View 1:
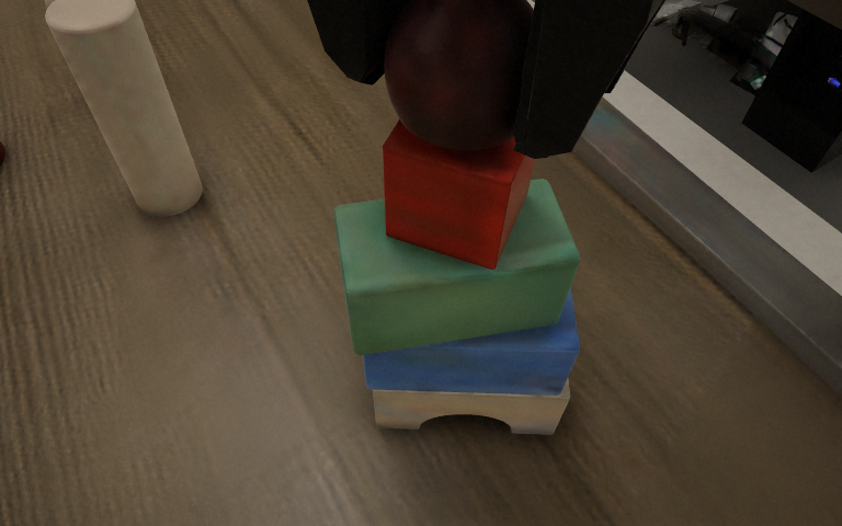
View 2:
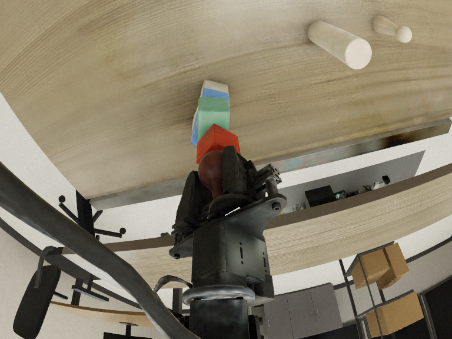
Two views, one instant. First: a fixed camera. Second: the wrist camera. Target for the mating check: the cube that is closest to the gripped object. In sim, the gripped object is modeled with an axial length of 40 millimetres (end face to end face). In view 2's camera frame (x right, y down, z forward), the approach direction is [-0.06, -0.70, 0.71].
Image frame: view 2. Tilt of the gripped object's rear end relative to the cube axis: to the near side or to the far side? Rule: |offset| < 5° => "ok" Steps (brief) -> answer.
If it were straight, the gripped object would be seen about 43° from end-on
It's seen about 43° from end-on
Its rear end leans 43 - 43 = 0°
So: ok

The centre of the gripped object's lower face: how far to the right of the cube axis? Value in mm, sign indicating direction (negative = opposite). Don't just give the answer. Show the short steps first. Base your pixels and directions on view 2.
Leading end at (217, 162), cube at (218, 160)
Gap along the axis ≈ 5.5 mm
Pushed straight on, it lands at (217, 158)
Its miss has a component of 0.5 px left
Scale that way ≈ 1.16 px/mm
Offset = 0.5 / 1.16 = 0.4 mm
So: -0.4
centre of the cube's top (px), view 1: (467, 124)
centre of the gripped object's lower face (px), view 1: (462, 105)
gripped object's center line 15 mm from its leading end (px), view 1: (468, 41)
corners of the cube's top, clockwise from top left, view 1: (426, 73), (548, 101), (516, 184), (379, 148)
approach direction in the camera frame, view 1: [-0.02, 0.62, 0.78]
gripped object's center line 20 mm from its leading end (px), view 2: (218, 180)
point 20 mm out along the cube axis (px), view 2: (218, 176)
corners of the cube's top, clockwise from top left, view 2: (213, 141), (241, 156), (222, 176), (195, 164)
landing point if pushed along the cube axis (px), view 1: (460, 126)
